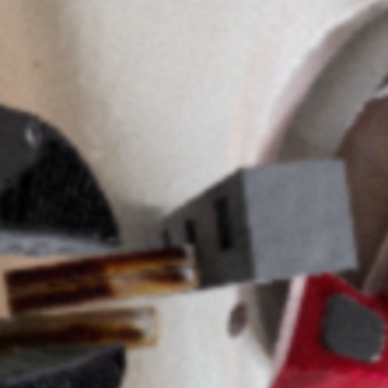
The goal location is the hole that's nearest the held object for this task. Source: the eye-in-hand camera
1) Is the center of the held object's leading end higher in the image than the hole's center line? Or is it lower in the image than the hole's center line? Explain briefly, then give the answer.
Leading end at [193, 267], hole at [191, 238]
Gap along the axis ≈ 2.5 mm
Pushed straight in, it lands at [201, 266]
Its miss has a component of 28.8 px toward the bottom of the picture
Scale that way ≈ 3.41 px/mm
Offset = 28.8 / 3.41 = 8.4 mm
So: lower
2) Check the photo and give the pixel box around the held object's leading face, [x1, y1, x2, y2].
[186, 243, 200, 290]
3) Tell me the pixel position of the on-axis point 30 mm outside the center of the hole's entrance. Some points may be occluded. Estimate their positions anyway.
[91, 252]
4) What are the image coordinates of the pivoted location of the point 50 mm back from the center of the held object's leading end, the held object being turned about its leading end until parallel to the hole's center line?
[19, 294]
